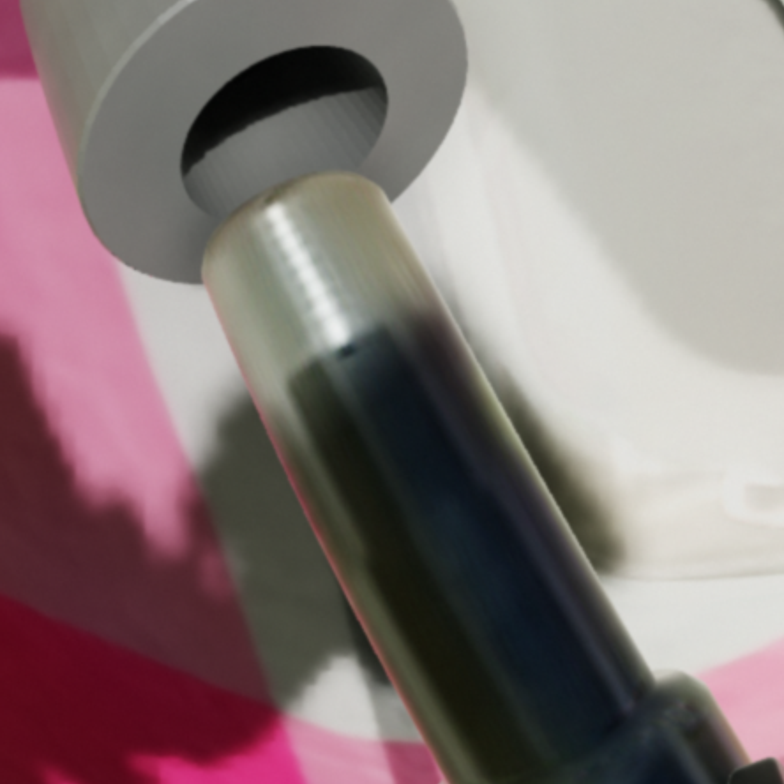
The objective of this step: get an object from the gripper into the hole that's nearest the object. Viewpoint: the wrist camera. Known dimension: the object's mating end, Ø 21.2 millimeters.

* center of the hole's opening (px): (288, 140)
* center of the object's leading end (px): (289, 230)
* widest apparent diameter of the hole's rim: 227 px
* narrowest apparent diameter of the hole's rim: 149 px
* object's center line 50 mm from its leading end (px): (517, 674)
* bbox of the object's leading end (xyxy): [196, 164, 379, 287]
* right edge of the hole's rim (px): (385, 83)
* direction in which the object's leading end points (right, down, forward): [-0.47, -0.87, 0.17]
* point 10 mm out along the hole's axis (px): (331, 208)
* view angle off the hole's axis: 48°
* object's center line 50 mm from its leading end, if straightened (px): (558, 658)
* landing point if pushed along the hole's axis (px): (279, 212)
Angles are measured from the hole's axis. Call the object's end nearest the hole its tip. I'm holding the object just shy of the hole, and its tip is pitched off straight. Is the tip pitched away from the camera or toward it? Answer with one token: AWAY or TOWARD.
TOWARD
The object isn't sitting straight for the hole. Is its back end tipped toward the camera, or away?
Away
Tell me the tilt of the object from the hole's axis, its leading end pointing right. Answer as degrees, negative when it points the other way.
5
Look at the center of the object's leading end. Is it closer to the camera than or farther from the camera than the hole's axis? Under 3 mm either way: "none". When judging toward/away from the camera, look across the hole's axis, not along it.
farther
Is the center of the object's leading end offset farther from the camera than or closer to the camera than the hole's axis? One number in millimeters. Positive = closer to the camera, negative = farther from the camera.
-9.0
